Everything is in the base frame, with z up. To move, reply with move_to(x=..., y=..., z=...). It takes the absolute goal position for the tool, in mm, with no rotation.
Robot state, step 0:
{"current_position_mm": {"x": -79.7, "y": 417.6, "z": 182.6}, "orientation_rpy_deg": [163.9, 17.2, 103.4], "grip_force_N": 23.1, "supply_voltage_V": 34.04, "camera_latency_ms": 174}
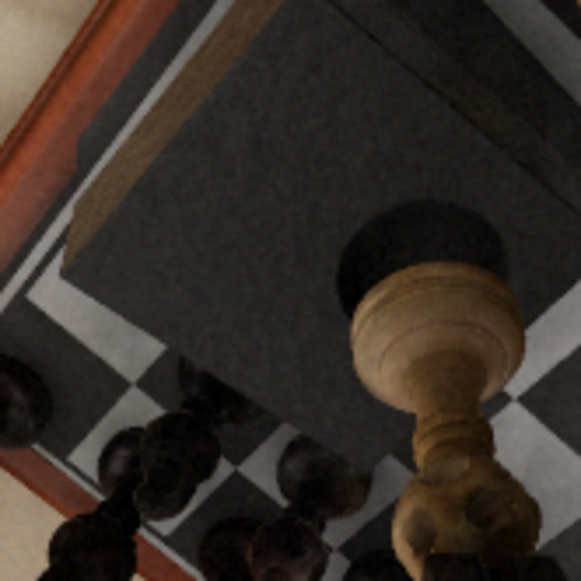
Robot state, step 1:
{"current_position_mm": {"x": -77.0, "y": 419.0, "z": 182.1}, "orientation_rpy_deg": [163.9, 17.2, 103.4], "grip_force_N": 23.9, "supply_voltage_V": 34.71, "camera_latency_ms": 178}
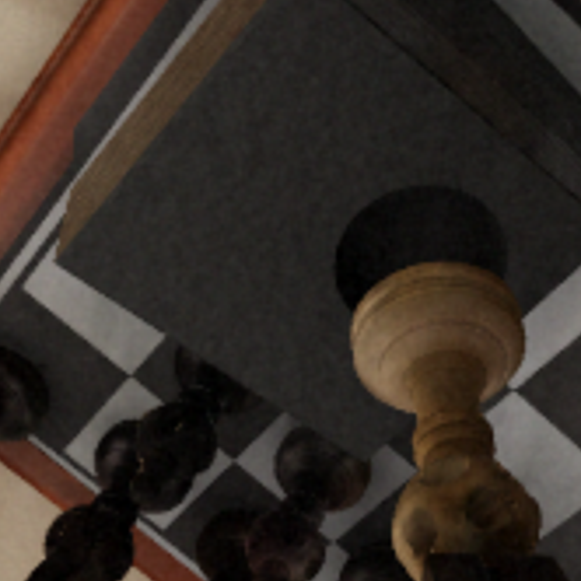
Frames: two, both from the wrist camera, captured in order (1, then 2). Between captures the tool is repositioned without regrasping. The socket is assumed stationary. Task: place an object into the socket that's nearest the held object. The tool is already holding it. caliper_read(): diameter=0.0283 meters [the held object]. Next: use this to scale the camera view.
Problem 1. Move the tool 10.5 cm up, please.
move_to(x=-77.0, y=419.0, z=287.1)
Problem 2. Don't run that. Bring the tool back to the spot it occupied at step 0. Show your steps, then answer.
Now at {"x": -77.0, "y": 419.0, "z": 182.1}
Move by {"x": -2.7, "y": -1.4, "z": 0.5}
x: -77.0 - 2.7 = -79.7
y: 419.0 - 1.4 = 417.6
z: 182.1 + 0.5 = 182.6
So: move_to(x=-79.7, y=417.6, z=182.6)
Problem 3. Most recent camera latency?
178 ms
